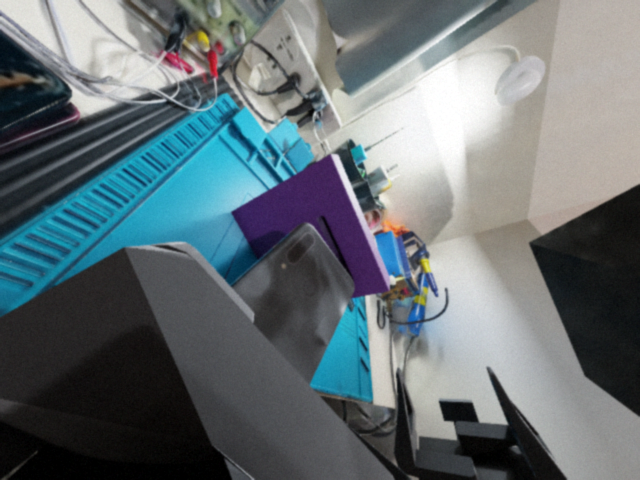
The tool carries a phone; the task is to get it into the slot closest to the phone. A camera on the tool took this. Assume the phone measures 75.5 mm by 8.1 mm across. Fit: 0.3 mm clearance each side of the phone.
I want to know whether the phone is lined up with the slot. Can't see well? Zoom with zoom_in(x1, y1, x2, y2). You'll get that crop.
zoom_in(260, 160, 460, 360)
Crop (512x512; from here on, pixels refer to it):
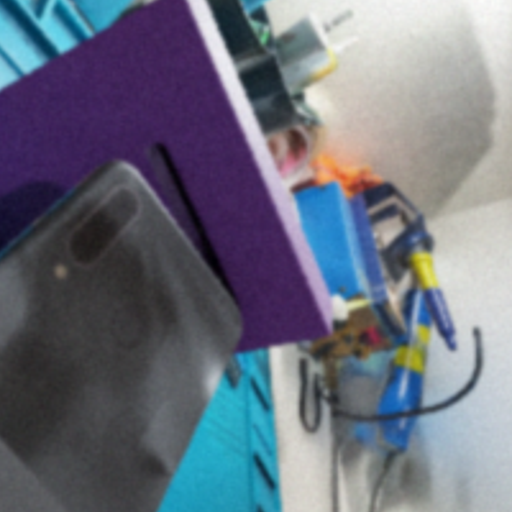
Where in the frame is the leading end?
[182, 241]
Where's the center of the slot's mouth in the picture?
[194, 233]
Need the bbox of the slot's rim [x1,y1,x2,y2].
[143, 140, 243, 318]
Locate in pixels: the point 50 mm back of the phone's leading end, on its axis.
[103, 349]
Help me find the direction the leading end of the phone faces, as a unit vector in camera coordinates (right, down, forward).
[0.47, -0.54, 0.70]
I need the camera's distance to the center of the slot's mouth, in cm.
19.5 cm
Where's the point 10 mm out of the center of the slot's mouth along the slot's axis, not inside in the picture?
[187, 244]
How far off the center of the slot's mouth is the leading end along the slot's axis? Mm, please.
23.6 mm
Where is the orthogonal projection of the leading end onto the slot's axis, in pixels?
[177, 260]
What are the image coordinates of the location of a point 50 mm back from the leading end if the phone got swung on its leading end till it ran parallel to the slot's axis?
[126, 323]
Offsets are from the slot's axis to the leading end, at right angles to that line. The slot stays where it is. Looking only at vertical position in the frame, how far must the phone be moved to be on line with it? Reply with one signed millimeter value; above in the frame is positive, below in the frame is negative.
-7.9 mm
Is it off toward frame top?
Yes
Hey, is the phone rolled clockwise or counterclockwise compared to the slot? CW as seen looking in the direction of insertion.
Counterclockwise
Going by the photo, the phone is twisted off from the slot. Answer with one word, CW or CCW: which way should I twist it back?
CW
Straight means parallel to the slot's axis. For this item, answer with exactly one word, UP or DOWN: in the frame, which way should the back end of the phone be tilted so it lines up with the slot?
UP
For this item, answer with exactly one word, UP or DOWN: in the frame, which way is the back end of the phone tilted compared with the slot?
DOWN
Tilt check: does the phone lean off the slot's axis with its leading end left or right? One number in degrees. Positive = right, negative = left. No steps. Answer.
9
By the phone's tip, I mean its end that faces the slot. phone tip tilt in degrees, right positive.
9
